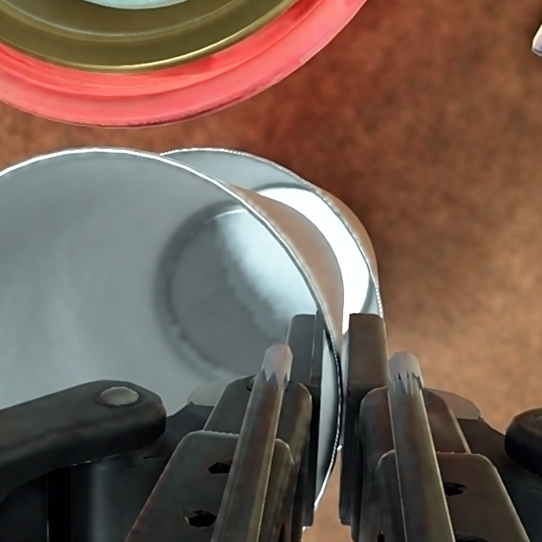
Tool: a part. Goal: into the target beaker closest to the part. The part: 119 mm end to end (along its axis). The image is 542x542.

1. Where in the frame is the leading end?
x=248, y=291
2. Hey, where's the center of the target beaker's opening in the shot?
x=203, y=328
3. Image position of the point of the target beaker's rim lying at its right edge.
x=380, y=335
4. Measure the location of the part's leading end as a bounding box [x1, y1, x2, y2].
[159, 199, 341, 383]
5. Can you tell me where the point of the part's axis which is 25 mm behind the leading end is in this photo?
x=229, y=304
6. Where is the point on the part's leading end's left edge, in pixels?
x=159, y=289
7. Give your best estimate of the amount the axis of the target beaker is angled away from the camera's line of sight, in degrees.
20
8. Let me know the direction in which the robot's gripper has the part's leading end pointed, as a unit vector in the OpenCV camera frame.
[0.18, -0.07, 0.98]
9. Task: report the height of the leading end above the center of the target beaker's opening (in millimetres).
5.6
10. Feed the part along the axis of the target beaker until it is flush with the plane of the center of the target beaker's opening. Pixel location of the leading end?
x=252, y=289
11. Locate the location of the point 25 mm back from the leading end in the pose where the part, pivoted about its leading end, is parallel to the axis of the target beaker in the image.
x=226, y=306
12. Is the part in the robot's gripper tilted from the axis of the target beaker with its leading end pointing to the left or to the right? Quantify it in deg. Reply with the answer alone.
2° left
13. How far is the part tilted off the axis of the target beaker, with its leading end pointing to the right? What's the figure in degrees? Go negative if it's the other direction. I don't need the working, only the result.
-2
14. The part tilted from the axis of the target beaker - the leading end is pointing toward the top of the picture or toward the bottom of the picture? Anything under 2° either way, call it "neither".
neither
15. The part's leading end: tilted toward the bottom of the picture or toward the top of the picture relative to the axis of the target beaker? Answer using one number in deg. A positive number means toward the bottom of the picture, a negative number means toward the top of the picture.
1
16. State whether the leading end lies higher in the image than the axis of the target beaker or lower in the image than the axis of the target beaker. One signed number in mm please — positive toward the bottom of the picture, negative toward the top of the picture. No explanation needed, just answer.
-12.8
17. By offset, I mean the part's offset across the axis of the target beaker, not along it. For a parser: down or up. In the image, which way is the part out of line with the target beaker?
up
